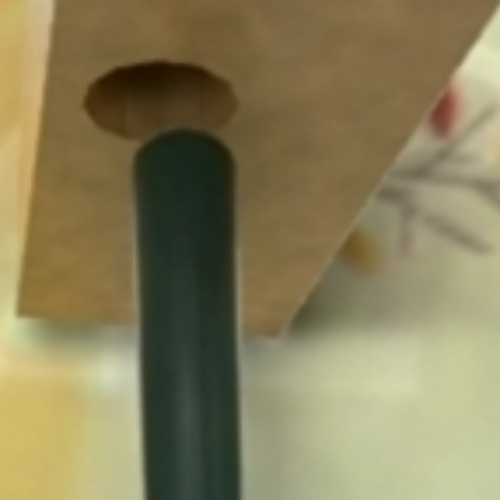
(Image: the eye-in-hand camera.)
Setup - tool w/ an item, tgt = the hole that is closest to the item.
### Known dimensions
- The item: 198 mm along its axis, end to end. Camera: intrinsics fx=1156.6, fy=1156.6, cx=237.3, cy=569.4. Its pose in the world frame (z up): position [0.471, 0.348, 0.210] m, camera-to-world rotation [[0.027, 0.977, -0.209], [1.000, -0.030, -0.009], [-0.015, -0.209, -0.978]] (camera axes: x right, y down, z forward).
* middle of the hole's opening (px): x=160, y=104
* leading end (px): x=182, y=139

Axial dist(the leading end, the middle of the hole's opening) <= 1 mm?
yes
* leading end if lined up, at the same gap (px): x=160, y=110
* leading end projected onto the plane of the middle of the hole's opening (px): x=182, y=133

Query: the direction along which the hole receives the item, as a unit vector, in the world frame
[-1.00, 0.01, 0.00]

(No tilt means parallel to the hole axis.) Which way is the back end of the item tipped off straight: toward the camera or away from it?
The back end is tipped toward the camera.

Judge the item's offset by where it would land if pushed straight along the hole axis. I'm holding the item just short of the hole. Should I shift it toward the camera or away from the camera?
I should shift it toward the camera.

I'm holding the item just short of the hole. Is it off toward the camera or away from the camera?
It's off away from the camera.

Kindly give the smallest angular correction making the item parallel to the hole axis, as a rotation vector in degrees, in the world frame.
[0, 2, -1]

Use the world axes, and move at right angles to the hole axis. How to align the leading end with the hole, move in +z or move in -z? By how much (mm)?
6.3 mm +z
